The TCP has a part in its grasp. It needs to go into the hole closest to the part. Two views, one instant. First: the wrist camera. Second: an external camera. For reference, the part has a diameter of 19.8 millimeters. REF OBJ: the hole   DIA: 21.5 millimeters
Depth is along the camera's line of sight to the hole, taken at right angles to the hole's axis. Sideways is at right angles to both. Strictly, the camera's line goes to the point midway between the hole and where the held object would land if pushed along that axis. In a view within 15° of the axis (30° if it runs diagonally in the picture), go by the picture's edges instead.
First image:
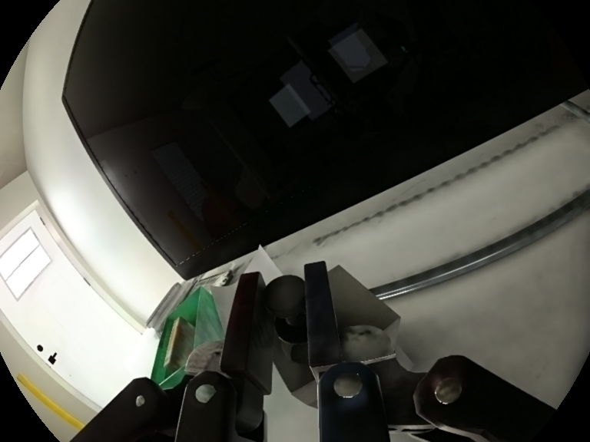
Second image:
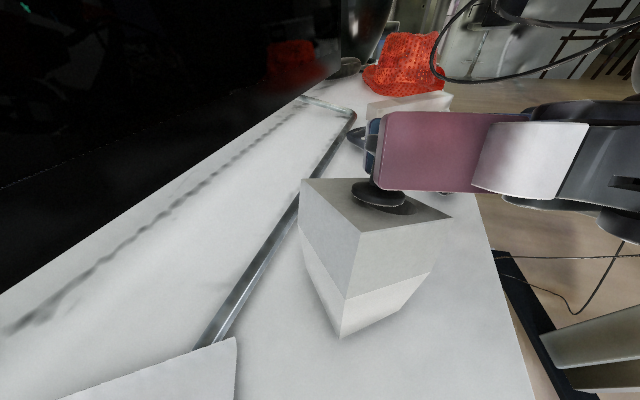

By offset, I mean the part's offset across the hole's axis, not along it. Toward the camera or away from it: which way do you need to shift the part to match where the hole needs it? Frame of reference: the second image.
Away

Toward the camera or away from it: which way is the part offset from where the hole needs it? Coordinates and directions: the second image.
Toward

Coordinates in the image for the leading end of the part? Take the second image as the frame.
(376, 196)

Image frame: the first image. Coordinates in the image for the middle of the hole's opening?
(307, 339)

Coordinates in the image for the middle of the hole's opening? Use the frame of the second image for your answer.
(388, 202)

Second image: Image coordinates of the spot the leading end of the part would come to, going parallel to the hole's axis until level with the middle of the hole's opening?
(374, 202)

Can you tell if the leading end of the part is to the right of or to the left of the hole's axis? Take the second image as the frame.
left

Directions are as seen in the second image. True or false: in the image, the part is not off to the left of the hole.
False

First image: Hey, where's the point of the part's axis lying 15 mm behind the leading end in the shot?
(289, 303)

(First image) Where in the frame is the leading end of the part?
(299, 323)

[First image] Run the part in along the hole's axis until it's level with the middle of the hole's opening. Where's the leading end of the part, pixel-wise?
(301, 327)

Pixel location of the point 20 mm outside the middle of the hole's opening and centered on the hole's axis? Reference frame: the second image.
(403, 152)

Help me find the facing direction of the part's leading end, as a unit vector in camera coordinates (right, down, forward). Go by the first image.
[0.25, 0.82, 0.52]

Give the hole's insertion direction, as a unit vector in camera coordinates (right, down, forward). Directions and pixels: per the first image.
[0.26, 0.81, 0.52]

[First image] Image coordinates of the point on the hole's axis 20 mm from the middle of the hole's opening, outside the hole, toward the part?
(293, 313)

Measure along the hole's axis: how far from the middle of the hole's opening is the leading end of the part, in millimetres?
2.7 mm
